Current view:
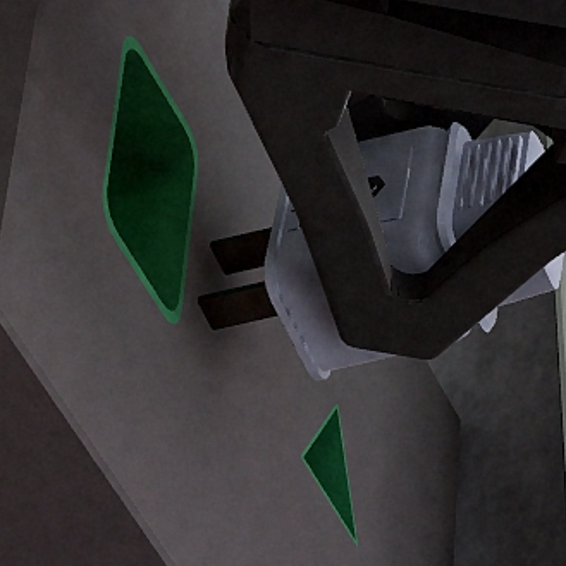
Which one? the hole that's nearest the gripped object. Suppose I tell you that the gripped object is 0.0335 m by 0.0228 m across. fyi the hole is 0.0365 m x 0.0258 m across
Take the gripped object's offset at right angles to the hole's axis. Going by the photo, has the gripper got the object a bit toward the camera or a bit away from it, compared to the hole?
A bit away from the camera, 12 mm.

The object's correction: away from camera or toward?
Toward the camera.

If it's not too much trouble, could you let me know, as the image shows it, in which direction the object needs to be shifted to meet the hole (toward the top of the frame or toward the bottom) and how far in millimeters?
Toward the top of the frame, 18 mm

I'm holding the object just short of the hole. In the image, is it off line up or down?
down

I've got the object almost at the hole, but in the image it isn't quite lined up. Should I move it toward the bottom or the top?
top

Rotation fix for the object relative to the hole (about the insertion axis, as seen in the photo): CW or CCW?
CCW

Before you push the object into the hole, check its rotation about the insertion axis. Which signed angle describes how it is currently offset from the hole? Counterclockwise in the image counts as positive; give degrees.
-8°
